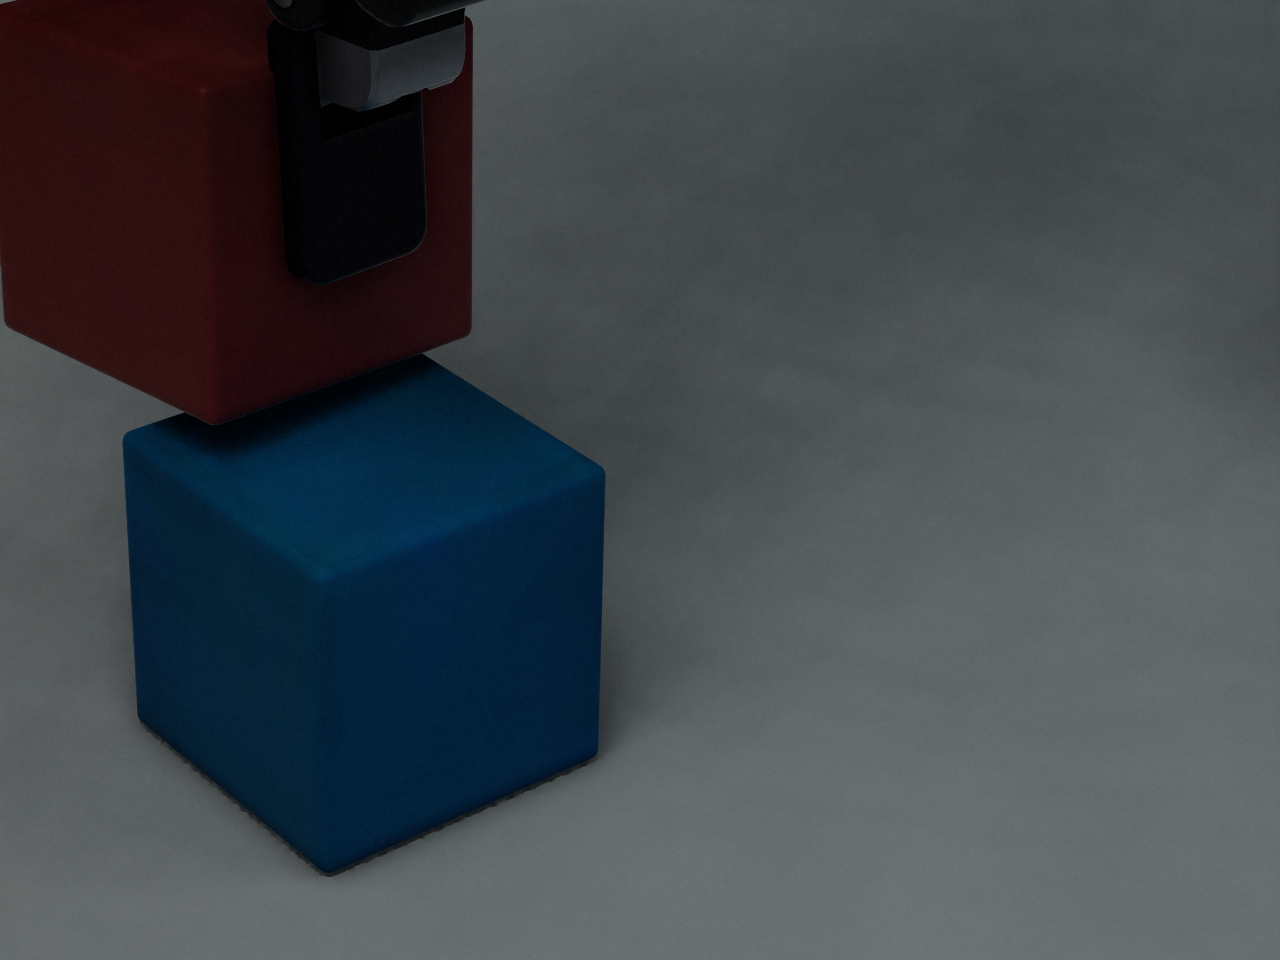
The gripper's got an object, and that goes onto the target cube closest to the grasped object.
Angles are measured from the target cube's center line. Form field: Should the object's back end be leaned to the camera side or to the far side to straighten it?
The back end should be leaned 5° to the camera side.
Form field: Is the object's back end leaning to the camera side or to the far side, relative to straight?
The back end leans 5° to the far side.
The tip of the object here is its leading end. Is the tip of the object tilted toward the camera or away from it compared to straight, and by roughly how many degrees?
Toward the camera, 5°
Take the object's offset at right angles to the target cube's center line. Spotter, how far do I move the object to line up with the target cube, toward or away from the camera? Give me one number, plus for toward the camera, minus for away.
+28 mm
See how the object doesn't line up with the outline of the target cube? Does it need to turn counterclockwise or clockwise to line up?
clockwise
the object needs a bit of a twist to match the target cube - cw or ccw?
cw
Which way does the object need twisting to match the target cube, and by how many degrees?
Clockwise, 6°
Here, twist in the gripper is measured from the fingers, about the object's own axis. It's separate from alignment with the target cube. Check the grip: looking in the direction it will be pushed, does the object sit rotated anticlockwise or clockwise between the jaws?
It sits rotated anticlockwise between the jaws.
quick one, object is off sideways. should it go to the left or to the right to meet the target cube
to the right
